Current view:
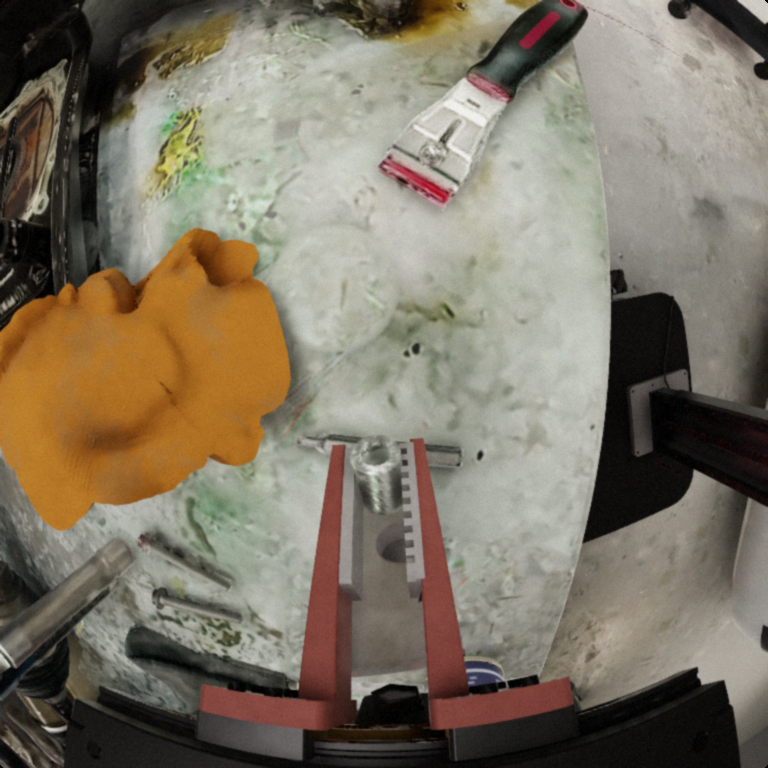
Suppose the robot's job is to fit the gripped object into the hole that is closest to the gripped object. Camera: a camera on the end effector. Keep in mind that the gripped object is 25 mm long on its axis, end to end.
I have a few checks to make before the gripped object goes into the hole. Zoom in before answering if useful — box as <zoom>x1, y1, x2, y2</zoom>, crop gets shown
<zoom>300, 350, 510, 560</zoom>
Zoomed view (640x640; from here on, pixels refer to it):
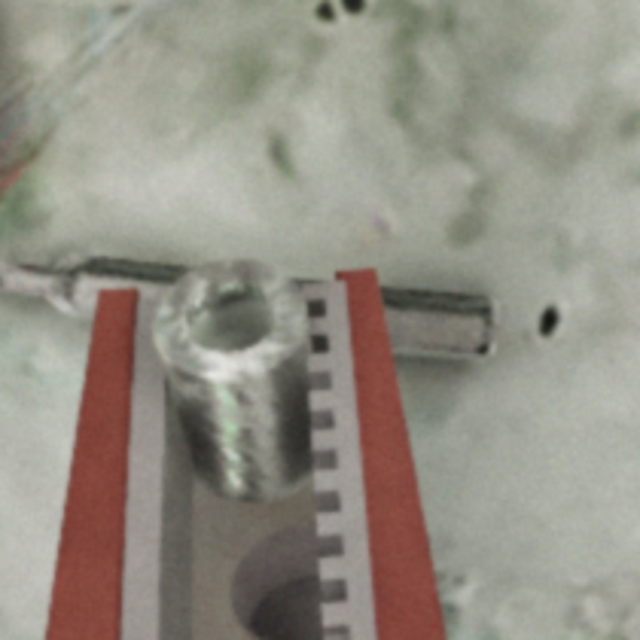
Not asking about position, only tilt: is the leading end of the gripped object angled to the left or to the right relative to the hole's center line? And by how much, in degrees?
0°
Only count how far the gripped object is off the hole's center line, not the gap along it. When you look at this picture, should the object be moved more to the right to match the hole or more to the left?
right
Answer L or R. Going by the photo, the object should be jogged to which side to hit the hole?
R
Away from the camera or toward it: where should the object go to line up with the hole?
Toward it
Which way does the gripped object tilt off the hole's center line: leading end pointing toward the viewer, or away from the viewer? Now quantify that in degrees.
away, 5°
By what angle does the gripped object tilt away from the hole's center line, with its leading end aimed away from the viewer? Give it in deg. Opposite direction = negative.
5
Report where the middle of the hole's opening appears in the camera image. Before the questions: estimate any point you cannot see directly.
(303, 588)
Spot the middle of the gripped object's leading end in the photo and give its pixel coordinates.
(257, 452)
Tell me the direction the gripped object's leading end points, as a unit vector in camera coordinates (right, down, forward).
[0.10, 0.72, 0.69]
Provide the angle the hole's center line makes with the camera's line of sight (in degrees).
26°
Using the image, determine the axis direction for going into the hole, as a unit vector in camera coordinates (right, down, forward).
[0.12, 0.77, 0.63]
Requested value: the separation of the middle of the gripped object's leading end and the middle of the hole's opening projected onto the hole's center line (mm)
29.8 mm
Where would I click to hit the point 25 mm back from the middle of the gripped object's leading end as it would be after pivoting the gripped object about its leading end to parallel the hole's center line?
(224, 300)
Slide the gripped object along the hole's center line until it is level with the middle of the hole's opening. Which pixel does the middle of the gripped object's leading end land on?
(285, 578)
